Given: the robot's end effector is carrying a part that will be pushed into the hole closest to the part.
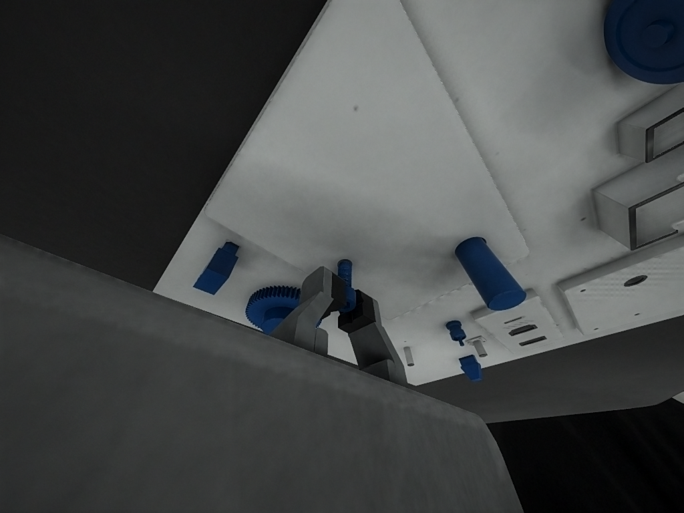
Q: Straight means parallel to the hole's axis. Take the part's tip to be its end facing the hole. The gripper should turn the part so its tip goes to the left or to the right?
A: So the tip goes to the left.
